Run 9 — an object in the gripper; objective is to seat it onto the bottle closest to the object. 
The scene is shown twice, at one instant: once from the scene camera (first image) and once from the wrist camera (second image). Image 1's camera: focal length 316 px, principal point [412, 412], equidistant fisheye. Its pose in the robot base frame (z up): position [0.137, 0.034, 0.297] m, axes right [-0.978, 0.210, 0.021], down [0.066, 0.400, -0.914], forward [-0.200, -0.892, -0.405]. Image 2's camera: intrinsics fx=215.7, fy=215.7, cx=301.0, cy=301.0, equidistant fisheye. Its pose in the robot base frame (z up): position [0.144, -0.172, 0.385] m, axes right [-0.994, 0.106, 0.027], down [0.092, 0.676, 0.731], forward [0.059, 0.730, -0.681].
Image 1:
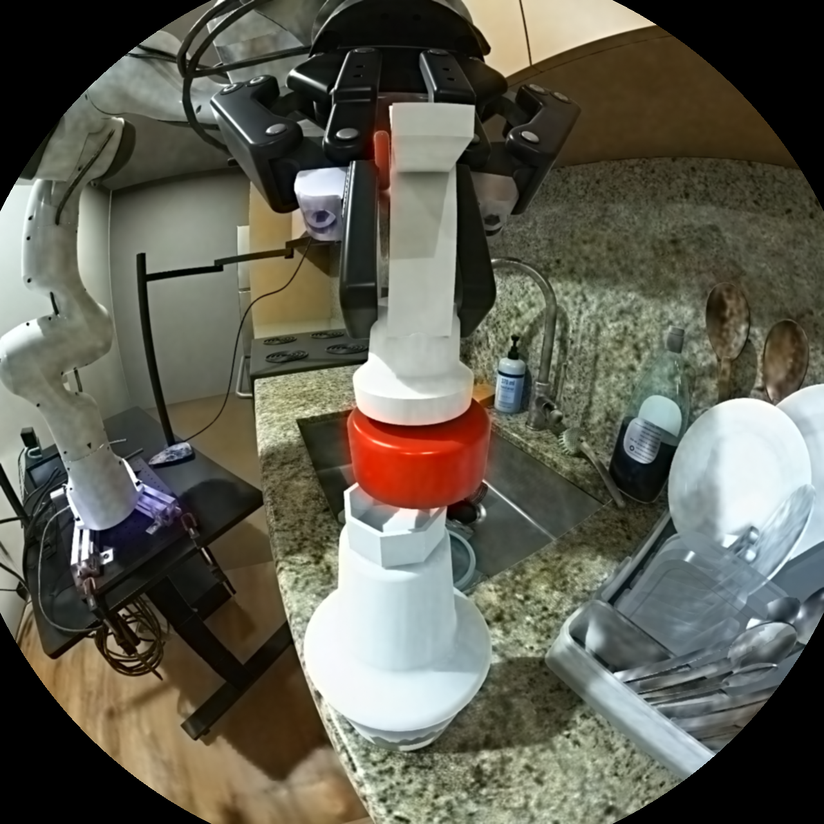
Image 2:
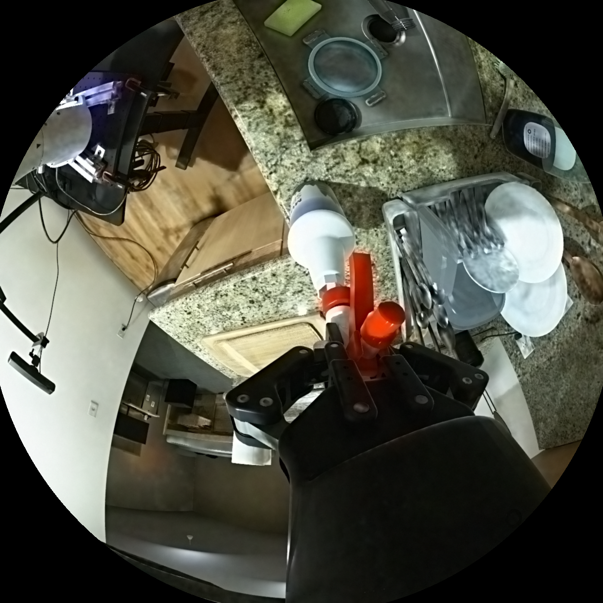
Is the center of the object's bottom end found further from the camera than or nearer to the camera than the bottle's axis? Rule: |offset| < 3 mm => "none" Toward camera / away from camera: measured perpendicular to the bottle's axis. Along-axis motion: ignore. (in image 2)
none

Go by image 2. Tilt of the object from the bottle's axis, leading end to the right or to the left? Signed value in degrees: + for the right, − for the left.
3

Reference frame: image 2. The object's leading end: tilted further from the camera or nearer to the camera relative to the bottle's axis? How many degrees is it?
nearer, 3 degrees

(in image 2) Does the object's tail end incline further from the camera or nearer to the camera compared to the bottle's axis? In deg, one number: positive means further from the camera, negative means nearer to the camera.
3

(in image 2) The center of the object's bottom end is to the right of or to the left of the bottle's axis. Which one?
right
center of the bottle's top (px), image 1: [394, 499]
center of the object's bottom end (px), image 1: [419, 463]
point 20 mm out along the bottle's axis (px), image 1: [393, 431]
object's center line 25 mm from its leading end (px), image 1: [419, 367]
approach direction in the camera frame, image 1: [-0.02, 0.91, 0.41]
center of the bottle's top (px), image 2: [331, 292]
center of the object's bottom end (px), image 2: [340, 298]
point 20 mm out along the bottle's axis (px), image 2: [334, 309]
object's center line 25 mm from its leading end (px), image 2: [343, 321]
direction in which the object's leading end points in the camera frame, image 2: [0.01, -0.77, 0.64]
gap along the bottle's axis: 9.9 mm
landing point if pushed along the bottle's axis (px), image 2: [338, 291]
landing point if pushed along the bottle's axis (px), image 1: [418, 493]

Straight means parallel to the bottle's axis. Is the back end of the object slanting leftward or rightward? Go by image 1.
It slants leftward.

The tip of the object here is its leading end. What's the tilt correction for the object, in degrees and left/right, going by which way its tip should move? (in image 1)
2° left
